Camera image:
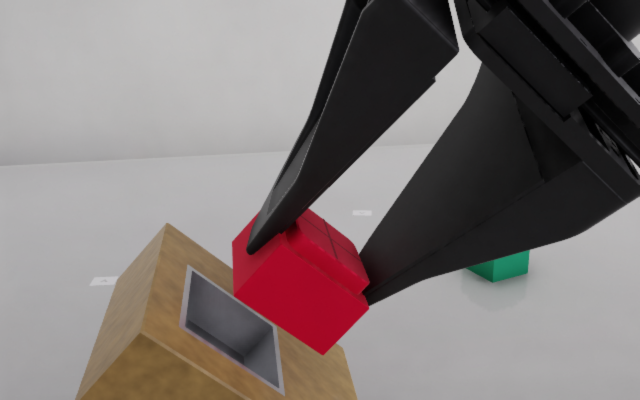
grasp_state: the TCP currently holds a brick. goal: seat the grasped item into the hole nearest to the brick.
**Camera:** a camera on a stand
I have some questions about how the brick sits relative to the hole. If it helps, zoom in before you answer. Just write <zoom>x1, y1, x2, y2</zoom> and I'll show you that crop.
<zoom>150, 150, 400, 400</zoom>
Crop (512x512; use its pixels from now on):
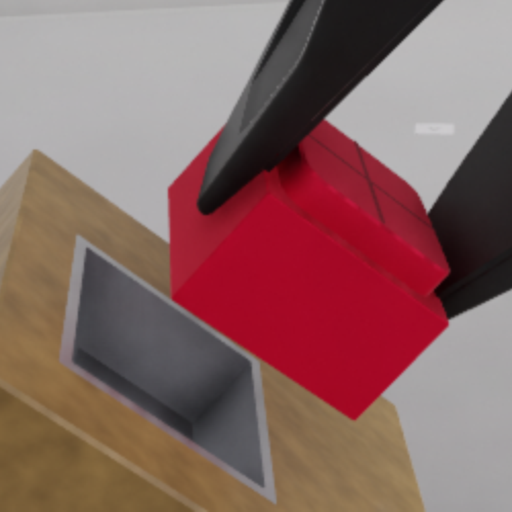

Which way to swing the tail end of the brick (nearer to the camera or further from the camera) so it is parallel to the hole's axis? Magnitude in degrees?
Further, 1 degree

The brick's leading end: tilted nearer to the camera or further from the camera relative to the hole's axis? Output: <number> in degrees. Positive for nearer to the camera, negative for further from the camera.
-1

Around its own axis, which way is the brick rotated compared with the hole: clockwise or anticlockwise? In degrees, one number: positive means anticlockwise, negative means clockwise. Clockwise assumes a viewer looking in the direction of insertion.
2

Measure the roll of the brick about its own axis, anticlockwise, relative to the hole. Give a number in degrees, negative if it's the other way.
2

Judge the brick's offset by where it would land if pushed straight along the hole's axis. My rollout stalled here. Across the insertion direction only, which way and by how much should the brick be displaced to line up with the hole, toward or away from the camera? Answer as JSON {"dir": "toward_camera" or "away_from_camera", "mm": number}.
{"dir": "toward_camera", "mm": 1.3}

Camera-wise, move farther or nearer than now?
Nearer

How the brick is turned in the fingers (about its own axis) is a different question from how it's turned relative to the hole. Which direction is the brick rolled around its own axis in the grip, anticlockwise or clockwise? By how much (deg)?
Anticlockwise, 1 degree

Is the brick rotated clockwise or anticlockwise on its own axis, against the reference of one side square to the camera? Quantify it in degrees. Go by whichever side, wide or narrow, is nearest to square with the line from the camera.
Anticlockwise, 24 degrees

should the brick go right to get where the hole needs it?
no
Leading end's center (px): (256, 299)
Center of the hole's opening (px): (171, 361)
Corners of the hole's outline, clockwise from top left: (86, 246), (251, 361), (265, 489), (71, 361)
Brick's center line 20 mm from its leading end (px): (349, 200)
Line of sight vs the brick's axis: 69 degrees
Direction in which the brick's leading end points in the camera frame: [-0.66, 0.72, 0.21]

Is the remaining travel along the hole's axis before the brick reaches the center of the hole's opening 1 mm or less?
No
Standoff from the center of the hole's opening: 15.1 mm
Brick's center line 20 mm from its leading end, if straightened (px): (350, 199)
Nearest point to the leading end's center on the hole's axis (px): (239, 287)
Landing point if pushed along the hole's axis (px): (188, 372)
